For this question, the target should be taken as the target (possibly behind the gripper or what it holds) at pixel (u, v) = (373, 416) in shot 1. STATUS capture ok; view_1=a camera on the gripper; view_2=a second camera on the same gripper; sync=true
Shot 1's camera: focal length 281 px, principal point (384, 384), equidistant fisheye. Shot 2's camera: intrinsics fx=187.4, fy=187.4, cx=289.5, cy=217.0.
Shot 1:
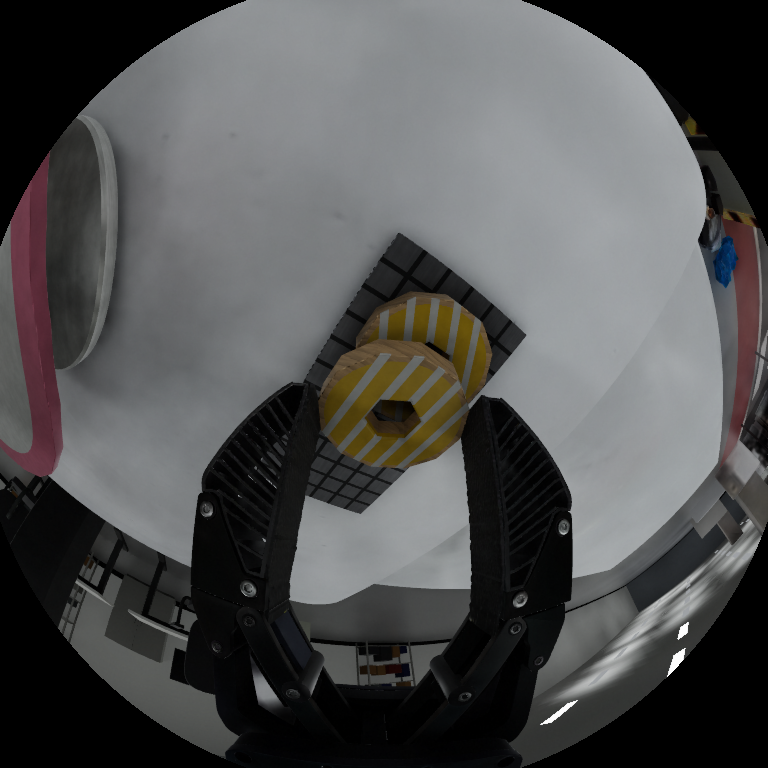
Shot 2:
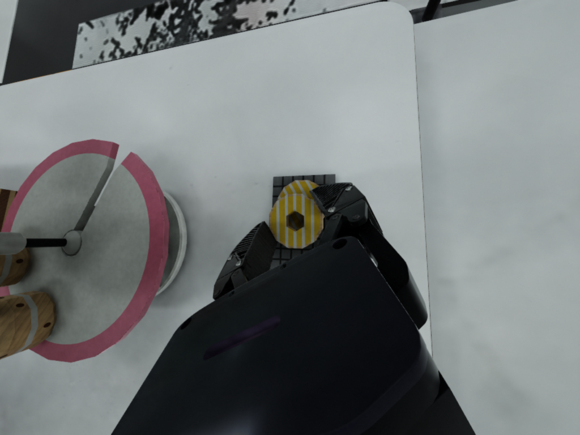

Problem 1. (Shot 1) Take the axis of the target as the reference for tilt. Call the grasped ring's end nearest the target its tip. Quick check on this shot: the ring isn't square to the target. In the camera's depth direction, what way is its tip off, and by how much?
Toward the camera, 4°
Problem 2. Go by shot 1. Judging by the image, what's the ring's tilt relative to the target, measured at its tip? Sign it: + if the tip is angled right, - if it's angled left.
7°
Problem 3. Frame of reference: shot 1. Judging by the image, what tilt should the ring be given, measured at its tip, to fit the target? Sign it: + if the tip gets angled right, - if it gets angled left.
-7°
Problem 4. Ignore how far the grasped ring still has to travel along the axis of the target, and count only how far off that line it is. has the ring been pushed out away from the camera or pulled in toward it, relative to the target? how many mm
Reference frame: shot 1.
pulled in toward the camera, 16.1 mm
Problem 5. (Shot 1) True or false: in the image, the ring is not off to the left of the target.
True
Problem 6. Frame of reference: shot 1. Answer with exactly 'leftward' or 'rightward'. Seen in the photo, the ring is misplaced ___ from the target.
rightward
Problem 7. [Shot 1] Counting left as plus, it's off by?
-8.9 mm
